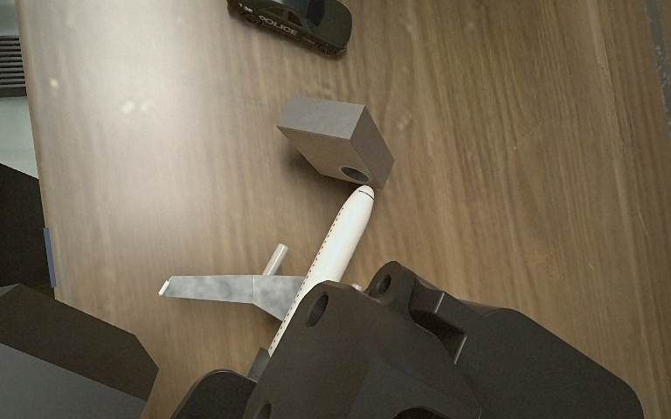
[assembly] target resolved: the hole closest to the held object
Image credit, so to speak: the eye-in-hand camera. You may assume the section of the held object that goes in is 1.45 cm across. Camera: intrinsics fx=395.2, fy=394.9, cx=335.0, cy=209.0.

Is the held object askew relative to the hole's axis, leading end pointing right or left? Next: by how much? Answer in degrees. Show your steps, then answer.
Leading end at (368, 186)
50 mm back along its center line: (326, 272)
If it were straight, that would be at (331, 275)
The difference has a component of 5.7 px left
At about 2.05 px/mm, that's 5.7 / 2.05 = 2.8 mm
Its rear end leans asin(2.8 / 50) = 3° that way, so its leading end points right
So: 3° right
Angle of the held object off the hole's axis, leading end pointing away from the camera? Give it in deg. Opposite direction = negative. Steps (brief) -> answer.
If it were straight, the held object would be seen about 73° from end-on
It's seen about 68° from end-on
Its rear end leans 73 - 68 = 5° towards the camera, so its leading end points away from the camera
So: 5
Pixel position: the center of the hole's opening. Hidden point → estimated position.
(354, 174)
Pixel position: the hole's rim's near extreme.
(356, 169)
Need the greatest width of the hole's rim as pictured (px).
30
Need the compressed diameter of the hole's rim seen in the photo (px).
9
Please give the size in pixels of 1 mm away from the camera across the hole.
0.6
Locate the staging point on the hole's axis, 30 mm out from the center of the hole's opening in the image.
(332, 226)
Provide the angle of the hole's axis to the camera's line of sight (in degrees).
72
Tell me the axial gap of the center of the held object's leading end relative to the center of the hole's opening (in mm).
3.6
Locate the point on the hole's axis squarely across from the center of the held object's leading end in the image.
(352, 180)
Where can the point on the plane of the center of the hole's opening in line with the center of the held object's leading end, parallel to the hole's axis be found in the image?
(371, 180)
